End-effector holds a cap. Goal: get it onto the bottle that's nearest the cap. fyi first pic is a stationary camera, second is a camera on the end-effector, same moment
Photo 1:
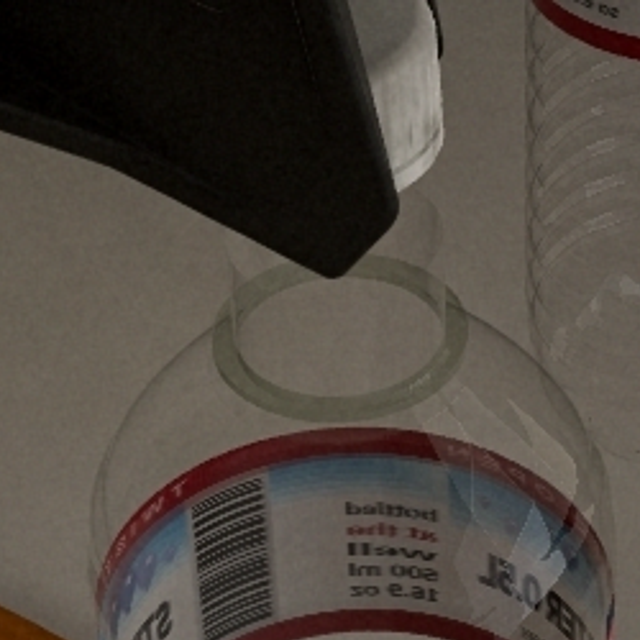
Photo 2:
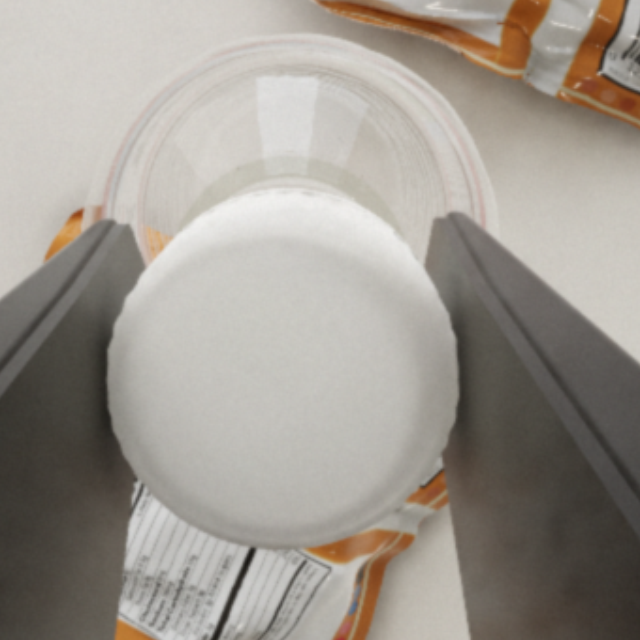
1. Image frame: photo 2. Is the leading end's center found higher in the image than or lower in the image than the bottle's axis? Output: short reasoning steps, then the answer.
Leading end at (288, 342), bottle at (290, 279)
Gap along the axis ≈ 26.7 mm
Pushed straight on, it lands at (290, 293)
Its miss has a component of 13.5 px toward the bottom of the picture
Scale that way ≈ 8.11 px/mm
Offset = 13.5 / 8.11 = 1.7 mm
Answer: lower

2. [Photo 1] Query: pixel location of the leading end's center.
(313, 138)

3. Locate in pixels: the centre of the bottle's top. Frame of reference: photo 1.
(339, 329)

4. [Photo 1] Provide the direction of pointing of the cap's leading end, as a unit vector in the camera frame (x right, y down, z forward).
[0.10, 0.75, 0.65]

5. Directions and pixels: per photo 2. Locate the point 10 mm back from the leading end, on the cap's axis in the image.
(285, 373)

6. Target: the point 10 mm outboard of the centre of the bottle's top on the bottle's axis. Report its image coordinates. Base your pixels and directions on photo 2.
(289, 293)

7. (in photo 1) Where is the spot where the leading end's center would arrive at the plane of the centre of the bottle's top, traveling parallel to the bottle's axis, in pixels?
(325, 328)
